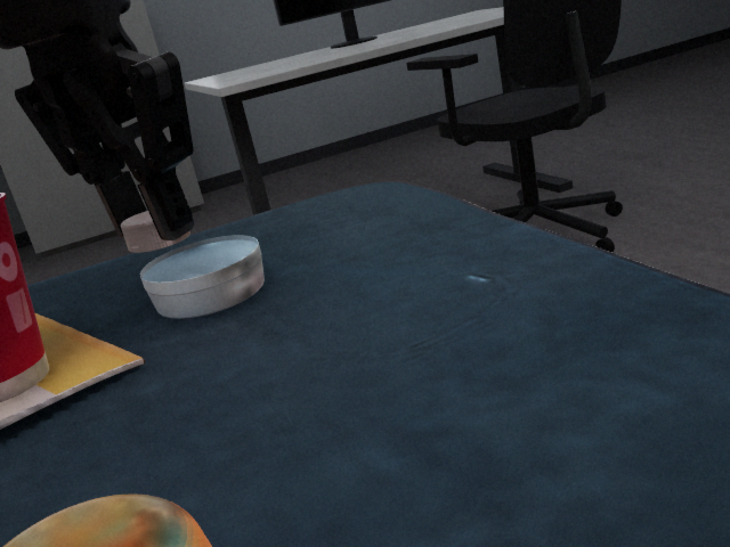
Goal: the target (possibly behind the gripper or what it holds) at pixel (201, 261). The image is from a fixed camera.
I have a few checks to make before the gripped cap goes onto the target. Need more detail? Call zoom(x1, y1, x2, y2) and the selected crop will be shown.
zoom(20, 130, 330, 440)
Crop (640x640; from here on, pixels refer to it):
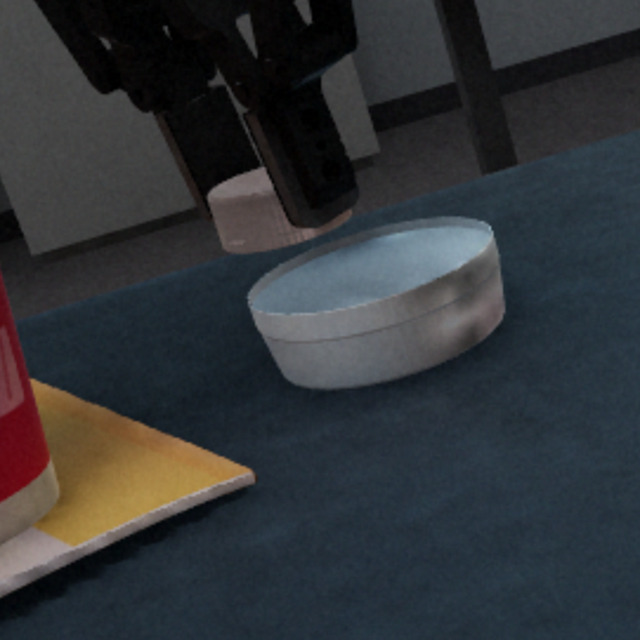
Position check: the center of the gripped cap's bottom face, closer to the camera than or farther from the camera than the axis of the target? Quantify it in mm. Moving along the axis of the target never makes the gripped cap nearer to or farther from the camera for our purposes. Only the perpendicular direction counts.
Unclear from this view: somewhere between 15.0 mm closer and 3.0 mm closer. A closer look or another angle would help.
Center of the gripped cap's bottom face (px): (288, 230)
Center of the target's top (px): (374, 272)
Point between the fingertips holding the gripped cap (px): (275, 195)
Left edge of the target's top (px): (251, 309)
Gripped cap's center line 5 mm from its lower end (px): (283, 214)
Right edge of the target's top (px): (492, 237)
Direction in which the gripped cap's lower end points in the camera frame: [0.20, 0.92, 0.34]
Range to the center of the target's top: 48.4 cm
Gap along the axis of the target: 23.8 mm
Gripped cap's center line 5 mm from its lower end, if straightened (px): (283, 214)
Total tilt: 1.1 degrees
